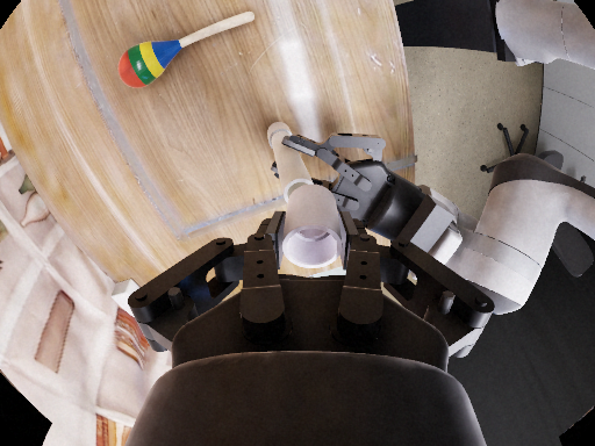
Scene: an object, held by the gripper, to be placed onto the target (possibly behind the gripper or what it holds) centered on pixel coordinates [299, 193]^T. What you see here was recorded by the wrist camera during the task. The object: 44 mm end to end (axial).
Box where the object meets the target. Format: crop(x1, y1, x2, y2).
crop(250, 140, 410, 300)
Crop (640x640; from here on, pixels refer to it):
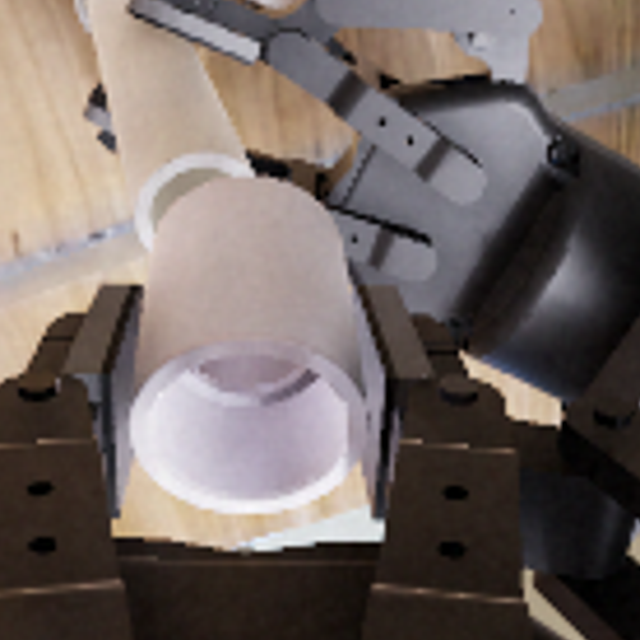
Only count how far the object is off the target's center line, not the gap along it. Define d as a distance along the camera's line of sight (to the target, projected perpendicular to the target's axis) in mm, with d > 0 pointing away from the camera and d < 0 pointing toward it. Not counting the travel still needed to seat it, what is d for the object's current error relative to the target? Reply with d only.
-6
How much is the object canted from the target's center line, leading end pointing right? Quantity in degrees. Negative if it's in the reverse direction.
11
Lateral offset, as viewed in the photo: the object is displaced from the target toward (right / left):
Right
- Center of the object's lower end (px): [247, 259]
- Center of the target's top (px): [200, 213]
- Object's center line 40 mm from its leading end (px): [248, 416]
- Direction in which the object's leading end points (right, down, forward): [0.04, -0.61, 0.79]
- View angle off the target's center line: 31°
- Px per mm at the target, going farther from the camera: 4.2
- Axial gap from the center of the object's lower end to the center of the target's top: 29 mm
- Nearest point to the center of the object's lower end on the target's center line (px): [227, 295]
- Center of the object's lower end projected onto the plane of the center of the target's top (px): [217, 180]
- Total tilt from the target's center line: 11°
